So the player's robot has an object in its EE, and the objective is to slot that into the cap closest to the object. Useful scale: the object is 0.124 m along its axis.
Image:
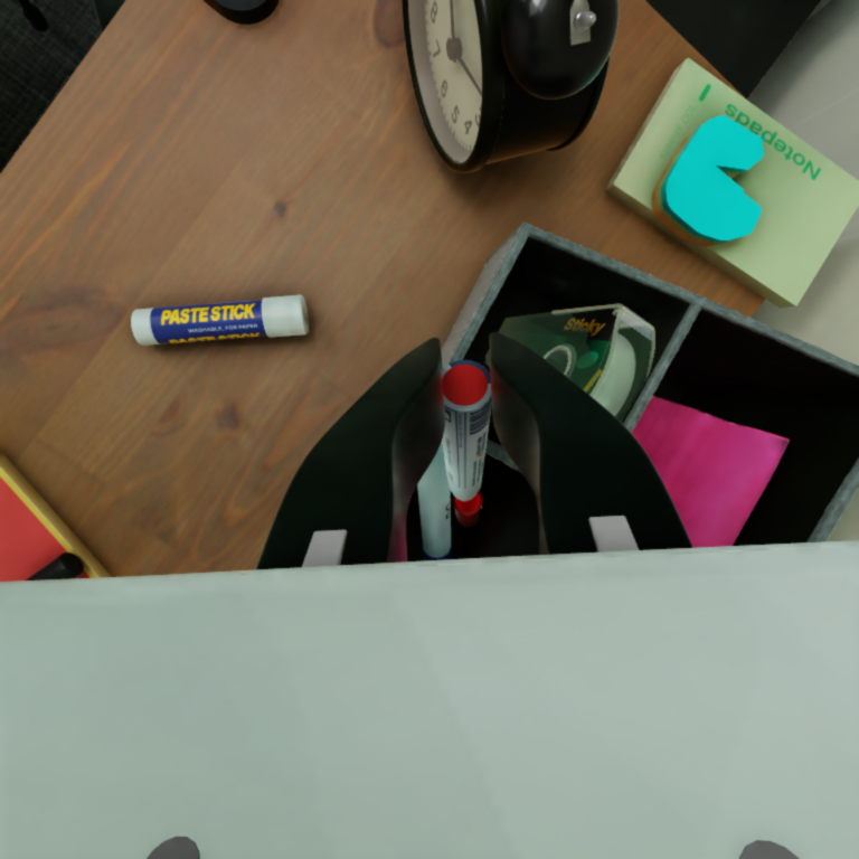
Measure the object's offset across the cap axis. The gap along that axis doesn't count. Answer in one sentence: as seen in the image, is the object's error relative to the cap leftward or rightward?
Its error is leftward.
